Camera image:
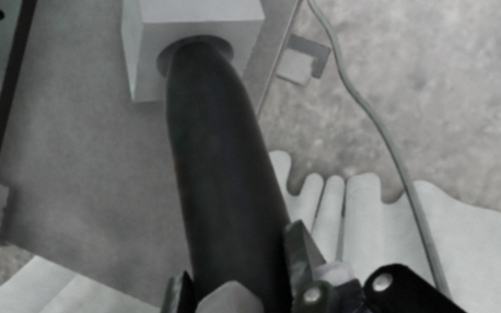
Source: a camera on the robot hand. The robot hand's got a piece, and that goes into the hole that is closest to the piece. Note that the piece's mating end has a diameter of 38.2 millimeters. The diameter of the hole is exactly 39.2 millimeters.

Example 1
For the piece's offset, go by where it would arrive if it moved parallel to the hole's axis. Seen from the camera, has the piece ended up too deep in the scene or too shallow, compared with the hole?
Too shallow
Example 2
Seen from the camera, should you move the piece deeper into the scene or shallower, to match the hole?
Deeper
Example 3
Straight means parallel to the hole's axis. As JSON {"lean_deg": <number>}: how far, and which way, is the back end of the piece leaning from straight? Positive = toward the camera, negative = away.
{"lean_deg": 13.7}
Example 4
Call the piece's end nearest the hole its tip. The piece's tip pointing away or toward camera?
away
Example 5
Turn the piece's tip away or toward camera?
toward
